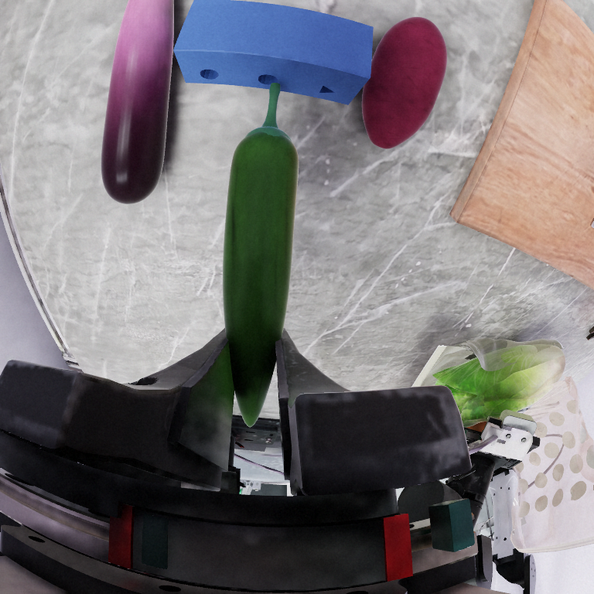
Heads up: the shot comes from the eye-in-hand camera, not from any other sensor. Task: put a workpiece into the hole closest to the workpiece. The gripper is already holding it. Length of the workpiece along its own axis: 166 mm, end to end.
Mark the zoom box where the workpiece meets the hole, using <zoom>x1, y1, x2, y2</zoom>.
<zoom>230, 60, 330, 160</zoom>
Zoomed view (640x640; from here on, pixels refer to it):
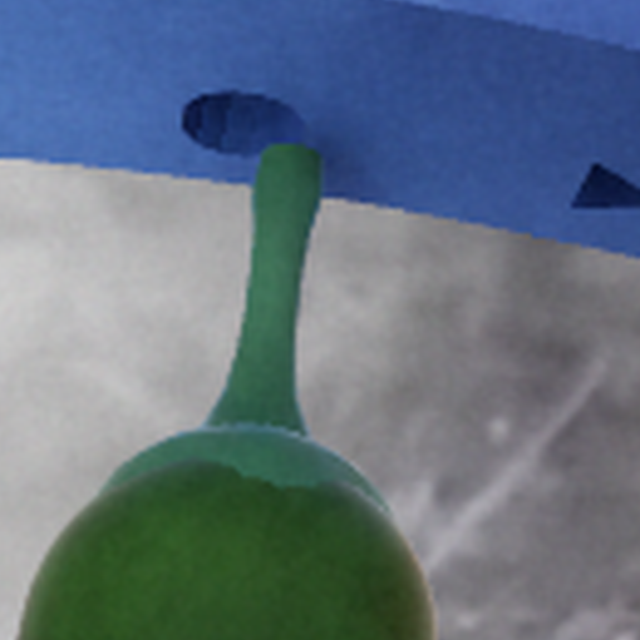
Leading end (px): (291, 157)
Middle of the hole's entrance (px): (241, 124)
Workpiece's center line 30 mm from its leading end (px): (248, 540)
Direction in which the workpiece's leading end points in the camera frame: [0.08, -0.98, -0.18]
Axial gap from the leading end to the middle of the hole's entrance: 2.0 mm
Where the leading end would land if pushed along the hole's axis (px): (296, 134)
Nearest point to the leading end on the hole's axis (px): (236, 147)
